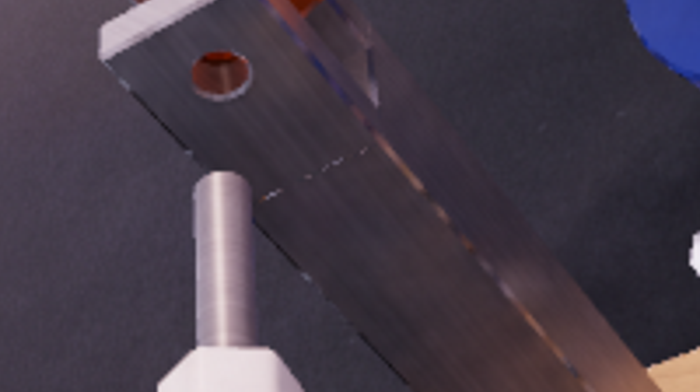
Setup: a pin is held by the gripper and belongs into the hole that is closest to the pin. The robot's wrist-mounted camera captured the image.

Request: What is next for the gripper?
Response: It's lined up and straight, so slide it straight in.

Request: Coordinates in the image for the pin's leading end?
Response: [222, 185]

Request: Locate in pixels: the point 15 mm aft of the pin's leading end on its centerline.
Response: [226, 288]

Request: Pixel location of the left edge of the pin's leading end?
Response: [194, 187]

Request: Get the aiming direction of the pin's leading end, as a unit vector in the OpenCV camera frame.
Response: [0.04, -0.74, 0.67]

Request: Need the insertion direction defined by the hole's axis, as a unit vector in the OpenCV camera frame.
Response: [0.04, -0.75, 0.66]

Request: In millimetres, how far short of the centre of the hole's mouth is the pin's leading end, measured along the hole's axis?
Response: 18 mm

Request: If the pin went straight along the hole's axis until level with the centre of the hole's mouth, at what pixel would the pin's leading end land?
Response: [219, 73]

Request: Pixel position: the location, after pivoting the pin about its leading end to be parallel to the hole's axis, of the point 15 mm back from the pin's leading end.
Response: [225, 289]

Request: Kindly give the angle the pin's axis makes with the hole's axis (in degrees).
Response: 1
